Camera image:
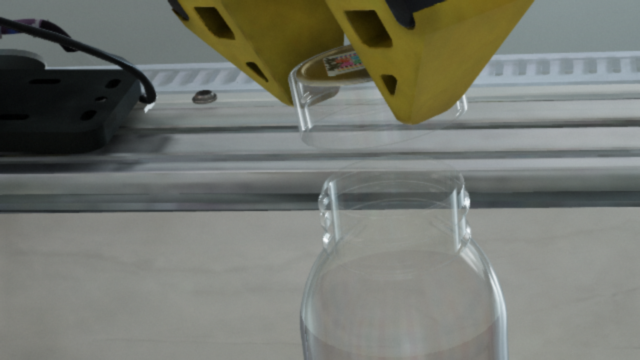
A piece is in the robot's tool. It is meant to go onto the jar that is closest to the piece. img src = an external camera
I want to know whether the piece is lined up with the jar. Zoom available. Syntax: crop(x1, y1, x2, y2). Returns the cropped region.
crop(270, 20, 520, 270)
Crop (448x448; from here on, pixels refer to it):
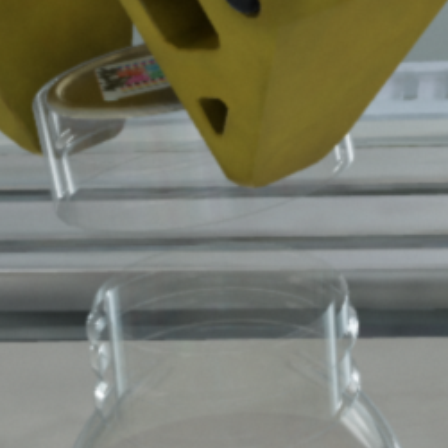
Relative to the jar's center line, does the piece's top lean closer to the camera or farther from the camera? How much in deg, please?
6.6° farther
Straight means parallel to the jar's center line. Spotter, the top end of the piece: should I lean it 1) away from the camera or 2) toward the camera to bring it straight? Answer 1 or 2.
2
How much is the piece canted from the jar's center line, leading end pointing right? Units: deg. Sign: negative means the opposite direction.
6.6
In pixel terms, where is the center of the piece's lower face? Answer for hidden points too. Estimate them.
x=204, y=179
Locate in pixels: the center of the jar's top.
x=219, y=295
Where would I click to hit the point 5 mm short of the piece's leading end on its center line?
x=196, y=142
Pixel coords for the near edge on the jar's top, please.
x=224, y=354
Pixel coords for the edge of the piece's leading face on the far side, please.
x=203, y=138
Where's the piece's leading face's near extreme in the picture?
x=205, y=226
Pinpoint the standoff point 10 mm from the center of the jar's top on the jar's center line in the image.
x=213, y=225
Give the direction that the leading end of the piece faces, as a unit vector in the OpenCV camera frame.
[0.21, 0.93, 0.32]
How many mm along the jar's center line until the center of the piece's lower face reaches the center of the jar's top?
15.5 mm
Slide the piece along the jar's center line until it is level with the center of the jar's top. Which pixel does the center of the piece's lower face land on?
x=213, y=289
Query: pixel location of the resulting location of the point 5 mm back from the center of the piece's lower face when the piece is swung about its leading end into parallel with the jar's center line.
x=201, y=143
